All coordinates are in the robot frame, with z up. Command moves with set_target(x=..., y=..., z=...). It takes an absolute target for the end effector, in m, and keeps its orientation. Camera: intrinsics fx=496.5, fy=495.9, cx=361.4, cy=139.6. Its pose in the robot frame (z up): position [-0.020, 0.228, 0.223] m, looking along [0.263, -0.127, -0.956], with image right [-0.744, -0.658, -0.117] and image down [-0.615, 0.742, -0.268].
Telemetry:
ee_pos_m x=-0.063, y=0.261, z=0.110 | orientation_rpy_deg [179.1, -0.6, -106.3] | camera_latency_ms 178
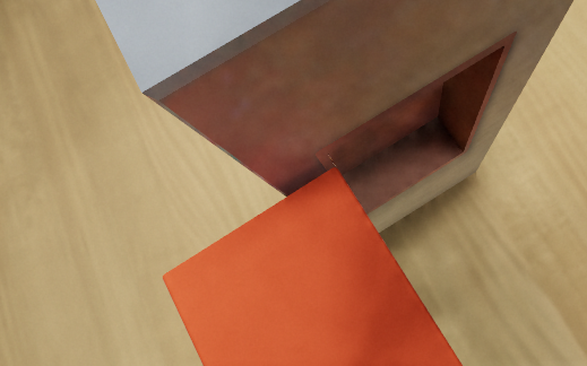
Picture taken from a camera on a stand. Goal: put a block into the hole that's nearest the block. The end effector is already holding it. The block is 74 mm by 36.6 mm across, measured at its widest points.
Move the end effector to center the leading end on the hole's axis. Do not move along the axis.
set_target(x=-0.074, y=0.226, z=0.113)
